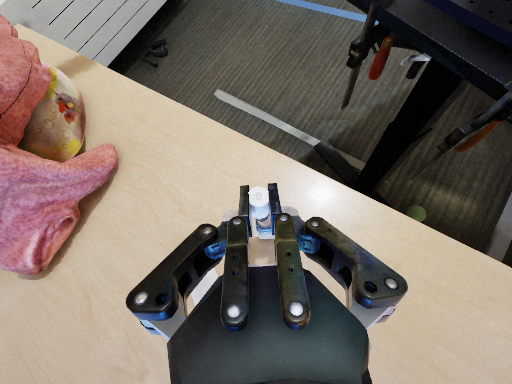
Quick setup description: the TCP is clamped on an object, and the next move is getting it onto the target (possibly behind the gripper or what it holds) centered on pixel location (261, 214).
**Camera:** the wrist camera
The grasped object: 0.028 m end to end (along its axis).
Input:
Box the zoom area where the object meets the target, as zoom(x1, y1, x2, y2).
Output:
zoom(210, 170, 310, 270)
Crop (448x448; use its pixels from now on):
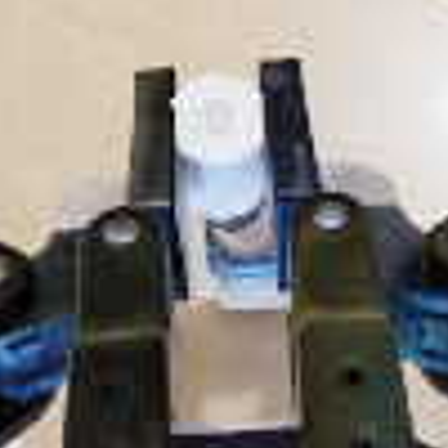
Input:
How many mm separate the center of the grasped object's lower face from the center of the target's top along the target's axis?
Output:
Can't tell exactly from this far: roughly 0 to 21 mm. A closer look would settle it.
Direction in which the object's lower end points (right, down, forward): [0.04, 0.41, 0.91]
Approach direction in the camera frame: [0.18, 0.31, 0.93]
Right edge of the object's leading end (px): (269, 173)
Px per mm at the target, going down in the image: 5.0
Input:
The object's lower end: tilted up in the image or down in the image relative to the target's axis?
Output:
Down
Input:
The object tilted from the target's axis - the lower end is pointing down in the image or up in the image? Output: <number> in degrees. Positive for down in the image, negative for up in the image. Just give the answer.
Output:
5
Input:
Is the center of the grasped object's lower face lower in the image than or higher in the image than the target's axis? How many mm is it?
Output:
3.7 mm higher
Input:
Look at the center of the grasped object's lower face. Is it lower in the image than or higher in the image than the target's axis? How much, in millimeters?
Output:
3.7 mm higher
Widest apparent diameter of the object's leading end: 93 px
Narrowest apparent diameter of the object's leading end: 87 px
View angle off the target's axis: 16 degrees
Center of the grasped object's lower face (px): (222, 173)
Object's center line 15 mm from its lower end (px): (220, 145)
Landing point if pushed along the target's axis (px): (227, 180)
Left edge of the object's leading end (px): (176, 173)
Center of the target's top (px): (230, 198)
